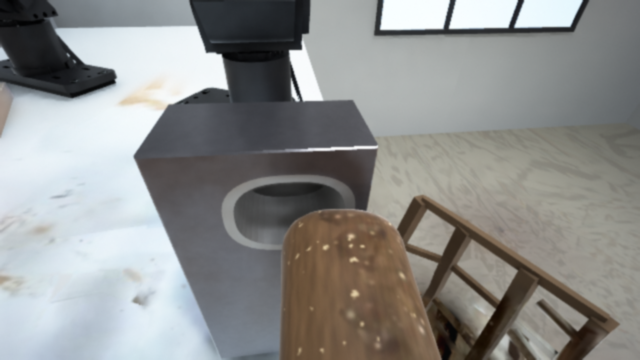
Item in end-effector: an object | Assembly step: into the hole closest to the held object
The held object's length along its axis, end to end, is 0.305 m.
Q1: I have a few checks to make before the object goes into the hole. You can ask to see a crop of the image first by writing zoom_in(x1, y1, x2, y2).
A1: zoom_in(120, 0, 480, 360)
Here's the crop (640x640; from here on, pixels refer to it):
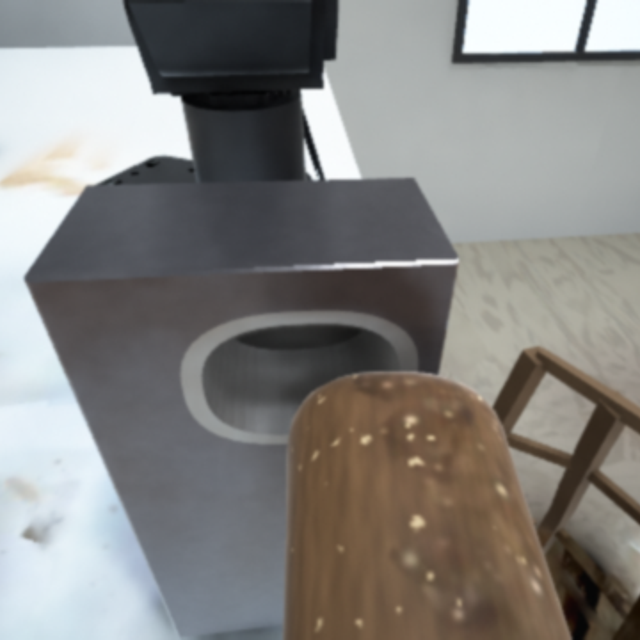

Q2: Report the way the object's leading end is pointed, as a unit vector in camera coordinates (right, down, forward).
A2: [-0.04, -0.53, 0.85]

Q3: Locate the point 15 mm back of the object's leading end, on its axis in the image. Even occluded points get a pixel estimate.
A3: (399, 491)

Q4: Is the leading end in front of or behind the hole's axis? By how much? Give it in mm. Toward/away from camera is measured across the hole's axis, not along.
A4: behind, 3.4 mm

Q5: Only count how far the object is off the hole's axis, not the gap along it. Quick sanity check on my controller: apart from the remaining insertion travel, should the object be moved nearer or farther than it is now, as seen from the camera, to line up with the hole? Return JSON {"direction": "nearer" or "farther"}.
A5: {"direction": "nearer"}

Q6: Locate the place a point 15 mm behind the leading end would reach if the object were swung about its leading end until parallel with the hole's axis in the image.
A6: (409, 497)

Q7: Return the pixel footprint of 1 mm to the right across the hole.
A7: 6.2

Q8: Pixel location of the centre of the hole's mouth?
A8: (303, 383)

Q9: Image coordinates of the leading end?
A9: (389, 414)

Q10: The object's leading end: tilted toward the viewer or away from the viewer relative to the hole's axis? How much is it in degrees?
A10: away, 6°

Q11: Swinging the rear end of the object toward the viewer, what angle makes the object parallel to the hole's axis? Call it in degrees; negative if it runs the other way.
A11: -6

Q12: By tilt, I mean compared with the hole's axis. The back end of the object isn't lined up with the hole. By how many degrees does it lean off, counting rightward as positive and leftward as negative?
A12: -5°

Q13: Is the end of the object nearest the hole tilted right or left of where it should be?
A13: right

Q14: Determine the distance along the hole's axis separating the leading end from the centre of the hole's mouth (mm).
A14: 6.5 mm

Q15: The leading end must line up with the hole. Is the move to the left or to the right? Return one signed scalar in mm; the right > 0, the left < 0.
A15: -12.8
